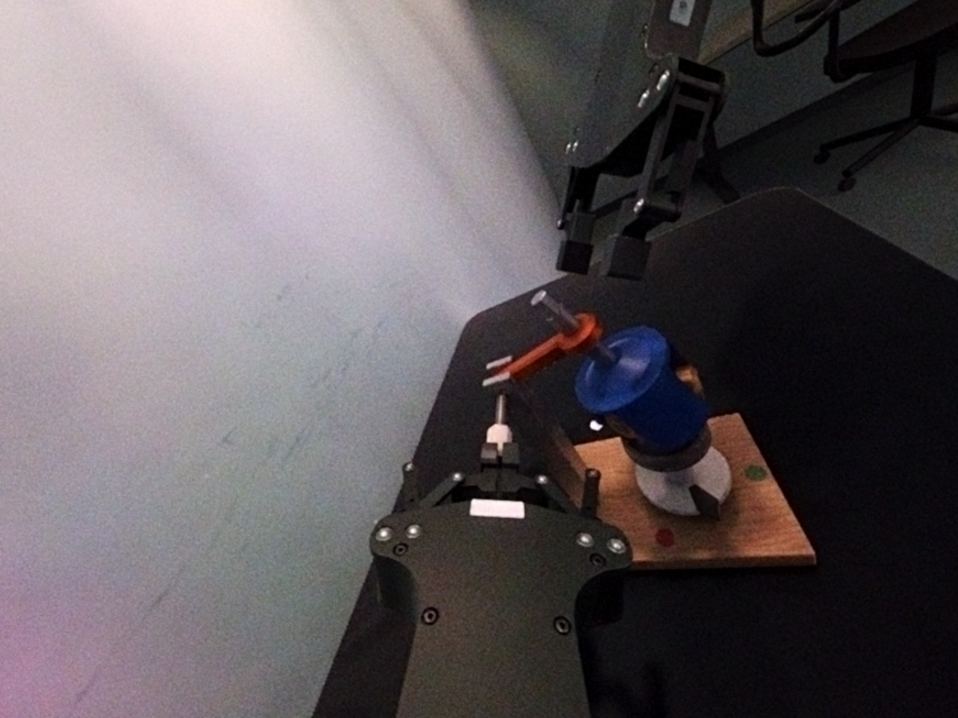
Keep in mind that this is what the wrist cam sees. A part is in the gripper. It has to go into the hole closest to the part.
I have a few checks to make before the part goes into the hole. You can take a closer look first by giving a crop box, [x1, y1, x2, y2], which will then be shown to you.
[450, 350, 550, 450]
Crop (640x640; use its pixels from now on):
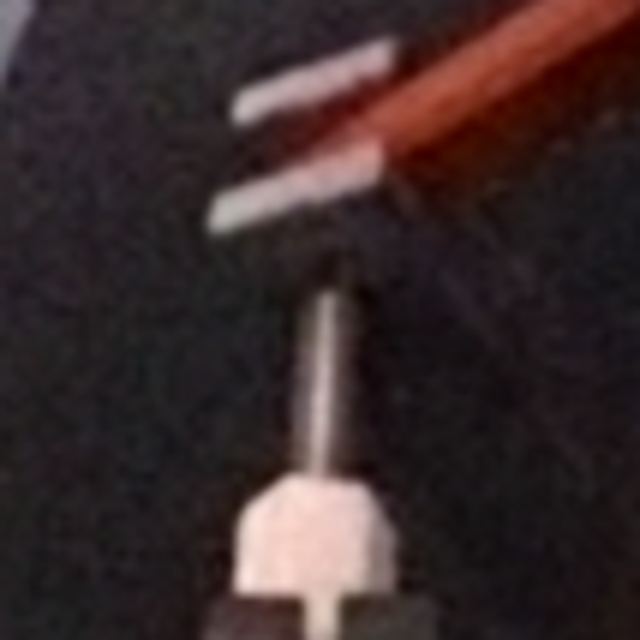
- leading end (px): x=331, y=305
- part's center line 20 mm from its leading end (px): x=323, y=454
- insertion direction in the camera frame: [0.17, -0.65, 0.74]
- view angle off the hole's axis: 47°
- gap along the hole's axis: 1.3 mm
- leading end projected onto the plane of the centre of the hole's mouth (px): x=333, y=296
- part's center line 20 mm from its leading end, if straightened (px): x=307, y=458
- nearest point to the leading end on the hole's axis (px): x=336, y=281
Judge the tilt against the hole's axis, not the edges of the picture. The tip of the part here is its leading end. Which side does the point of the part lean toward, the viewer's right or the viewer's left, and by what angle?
The viewer's left, 4°
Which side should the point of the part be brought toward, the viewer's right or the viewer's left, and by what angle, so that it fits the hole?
The viewer's right, 4°
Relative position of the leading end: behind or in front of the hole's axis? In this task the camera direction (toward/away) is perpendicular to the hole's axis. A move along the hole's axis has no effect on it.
behind
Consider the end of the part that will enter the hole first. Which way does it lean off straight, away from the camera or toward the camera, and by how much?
Away from the camera, 3°
